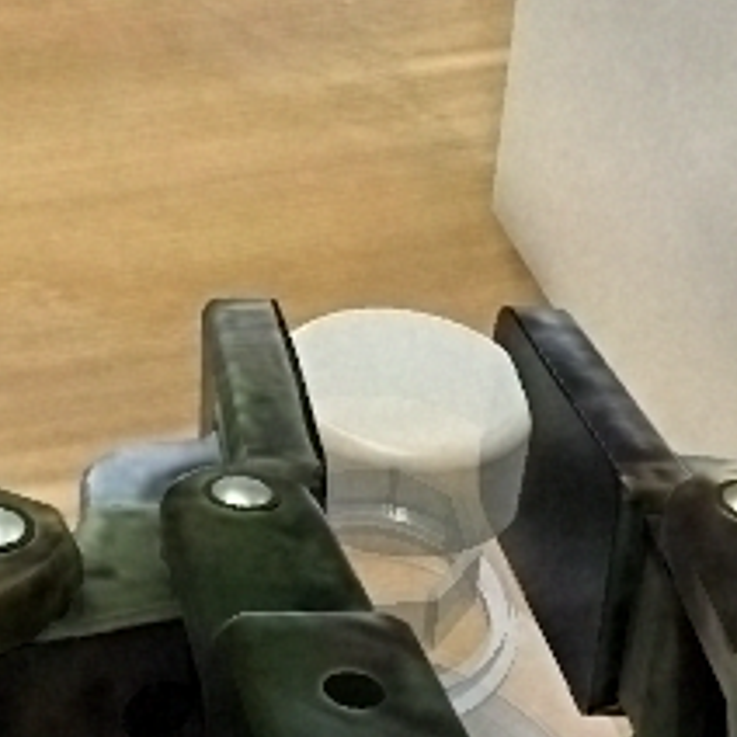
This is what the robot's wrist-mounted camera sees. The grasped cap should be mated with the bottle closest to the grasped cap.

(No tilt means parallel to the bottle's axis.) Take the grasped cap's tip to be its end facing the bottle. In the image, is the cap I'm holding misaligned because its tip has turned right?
No
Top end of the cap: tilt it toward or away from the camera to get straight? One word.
toward
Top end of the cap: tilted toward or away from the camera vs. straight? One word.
away
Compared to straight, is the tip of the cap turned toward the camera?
Yes
